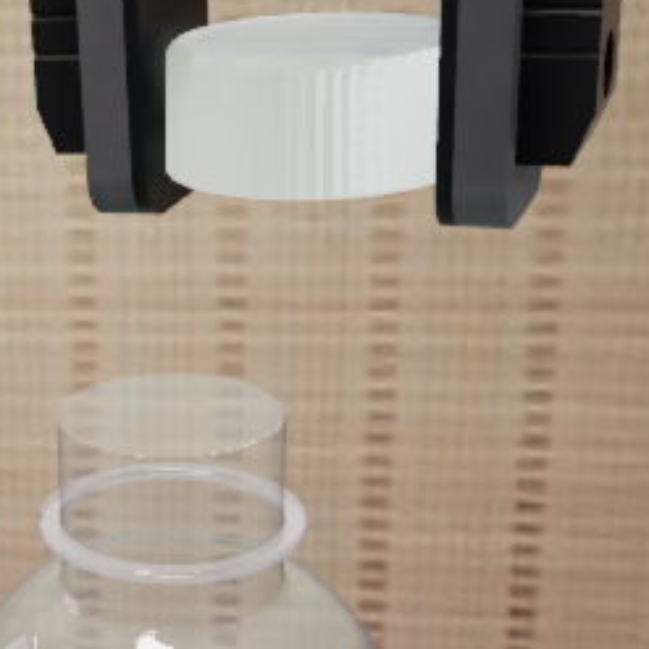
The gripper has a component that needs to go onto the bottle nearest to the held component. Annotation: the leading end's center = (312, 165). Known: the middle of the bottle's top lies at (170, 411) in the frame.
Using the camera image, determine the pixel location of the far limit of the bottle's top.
(173, 371)
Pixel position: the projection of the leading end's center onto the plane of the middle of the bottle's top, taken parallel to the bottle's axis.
(308, 429)
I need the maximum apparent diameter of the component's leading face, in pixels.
299 px
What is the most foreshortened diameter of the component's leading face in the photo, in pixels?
67 px
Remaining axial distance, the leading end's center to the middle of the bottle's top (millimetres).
30.0 mm
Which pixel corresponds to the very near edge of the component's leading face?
(318, 201)
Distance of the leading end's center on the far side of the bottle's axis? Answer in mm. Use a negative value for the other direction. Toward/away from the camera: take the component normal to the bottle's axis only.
-5.3
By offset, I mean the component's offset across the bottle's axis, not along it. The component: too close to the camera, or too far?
Too close
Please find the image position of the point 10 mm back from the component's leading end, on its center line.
(312, 70)
